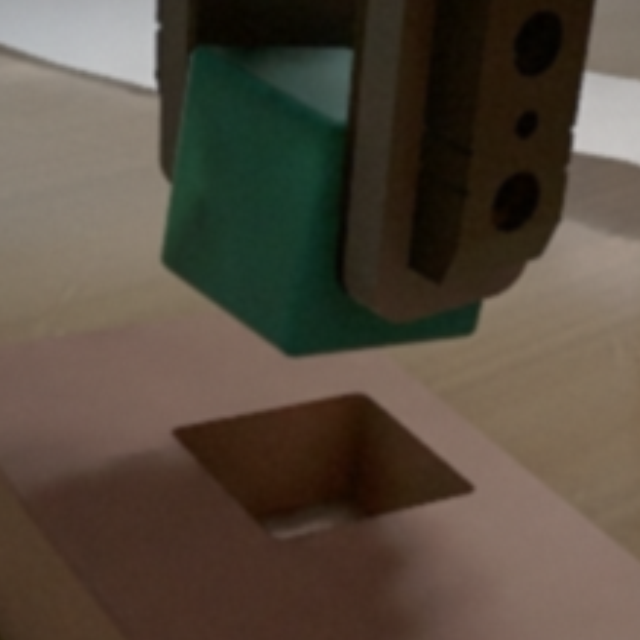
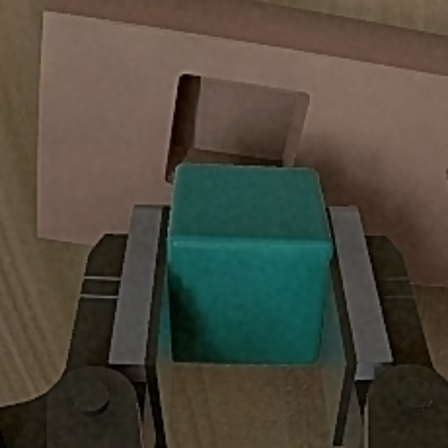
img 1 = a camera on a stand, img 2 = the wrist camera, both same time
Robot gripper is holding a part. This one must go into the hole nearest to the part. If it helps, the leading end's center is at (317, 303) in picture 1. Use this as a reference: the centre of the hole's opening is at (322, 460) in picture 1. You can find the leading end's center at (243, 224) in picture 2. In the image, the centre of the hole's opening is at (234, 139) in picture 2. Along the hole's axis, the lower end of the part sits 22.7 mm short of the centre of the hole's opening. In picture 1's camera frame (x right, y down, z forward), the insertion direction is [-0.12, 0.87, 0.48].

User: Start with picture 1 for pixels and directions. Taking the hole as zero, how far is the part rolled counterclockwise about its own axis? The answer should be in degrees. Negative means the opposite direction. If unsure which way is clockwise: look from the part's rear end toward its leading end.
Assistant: 6.2
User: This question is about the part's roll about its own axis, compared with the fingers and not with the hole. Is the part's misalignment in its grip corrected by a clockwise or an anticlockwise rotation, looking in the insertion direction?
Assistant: Anticlockwise
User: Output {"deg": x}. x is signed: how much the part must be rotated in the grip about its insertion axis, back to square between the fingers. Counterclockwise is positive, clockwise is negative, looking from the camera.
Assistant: {"deg": 2.1}
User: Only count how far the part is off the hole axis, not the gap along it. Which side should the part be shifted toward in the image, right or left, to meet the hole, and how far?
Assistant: Right, 2.1 mm
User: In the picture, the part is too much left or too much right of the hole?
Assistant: Too much left
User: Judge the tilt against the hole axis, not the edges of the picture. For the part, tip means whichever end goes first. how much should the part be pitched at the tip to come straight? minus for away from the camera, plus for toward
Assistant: -3.6°
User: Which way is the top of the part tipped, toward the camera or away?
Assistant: away
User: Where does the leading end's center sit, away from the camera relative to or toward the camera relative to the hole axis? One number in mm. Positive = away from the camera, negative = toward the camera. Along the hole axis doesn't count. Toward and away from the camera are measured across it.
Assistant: -4.4
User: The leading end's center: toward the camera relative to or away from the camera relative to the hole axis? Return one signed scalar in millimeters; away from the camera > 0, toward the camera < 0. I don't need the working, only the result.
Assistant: -4.4
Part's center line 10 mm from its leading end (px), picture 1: (333, 220)
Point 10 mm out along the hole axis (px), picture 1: (328, 387)
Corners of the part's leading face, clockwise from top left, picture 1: (153, 266), (341, 252), (479, 340), (287, 364)
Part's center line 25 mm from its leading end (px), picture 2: (247, 307)
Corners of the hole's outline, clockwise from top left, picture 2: (179, 72), (311, 93), (284, 199), (163, 182)
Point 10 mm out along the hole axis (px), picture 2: (234, 166)
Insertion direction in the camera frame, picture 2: [-0.10, -0.53, 0.84]
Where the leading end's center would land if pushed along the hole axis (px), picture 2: (243, 157)
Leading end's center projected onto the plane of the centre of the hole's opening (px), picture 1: (302, 476)
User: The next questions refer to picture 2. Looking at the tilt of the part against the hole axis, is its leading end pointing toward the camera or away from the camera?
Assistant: Away
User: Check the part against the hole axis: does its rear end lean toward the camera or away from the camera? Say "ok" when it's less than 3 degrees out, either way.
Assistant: Toward
